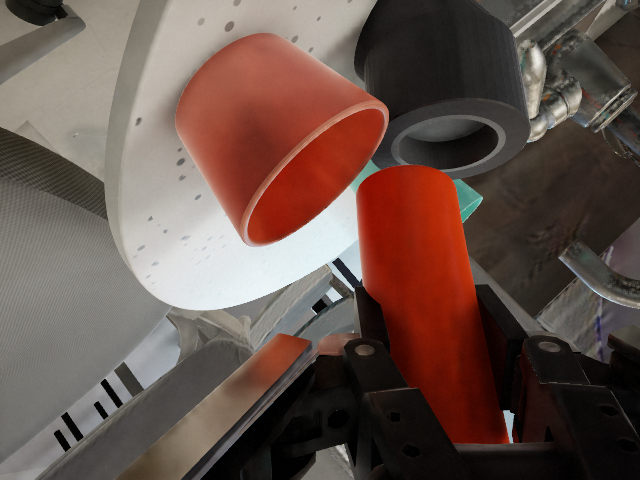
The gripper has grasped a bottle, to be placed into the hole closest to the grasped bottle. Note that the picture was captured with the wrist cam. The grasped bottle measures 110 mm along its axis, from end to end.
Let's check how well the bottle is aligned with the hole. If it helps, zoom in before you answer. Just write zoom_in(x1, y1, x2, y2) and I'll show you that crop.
zoom_in(220, 70, 610, 460)
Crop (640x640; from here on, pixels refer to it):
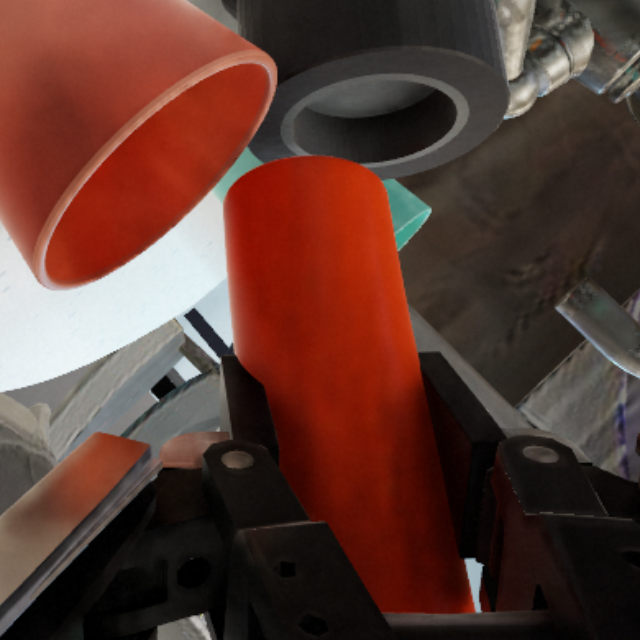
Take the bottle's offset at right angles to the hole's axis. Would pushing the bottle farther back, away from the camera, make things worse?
No
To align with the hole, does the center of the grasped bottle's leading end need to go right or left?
Right
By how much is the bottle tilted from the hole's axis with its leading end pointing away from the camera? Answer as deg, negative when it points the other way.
8
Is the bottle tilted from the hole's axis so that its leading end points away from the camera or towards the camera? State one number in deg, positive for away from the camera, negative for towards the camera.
8
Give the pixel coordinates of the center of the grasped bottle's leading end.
[303, 199]
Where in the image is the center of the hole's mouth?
[372, 125]
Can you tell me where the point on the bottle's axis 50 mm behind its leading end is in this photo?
[321, 427]
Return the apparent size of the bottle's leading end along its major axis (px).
164 px
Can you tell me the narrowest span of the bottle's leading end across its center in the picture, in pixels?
88 px
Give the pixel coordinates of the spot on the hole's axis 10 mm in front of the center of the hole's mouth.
[376, 166]
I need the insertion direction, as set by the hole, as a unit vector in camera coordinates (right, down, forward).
[-0.01, -0.94, 0.35]
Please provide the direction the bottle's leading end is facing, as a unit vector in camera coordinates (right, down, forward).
[0.01, -0.88, 0.47]
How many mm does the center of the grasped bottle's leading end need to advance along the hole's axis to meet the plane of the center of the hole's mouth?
19.0 mm
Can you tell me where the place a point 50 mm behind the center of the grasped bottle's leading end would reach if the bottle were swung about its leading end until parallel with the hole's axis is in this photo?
[321, 436]
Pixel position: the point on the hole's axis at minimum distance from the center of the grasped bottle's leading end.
[380, 203]
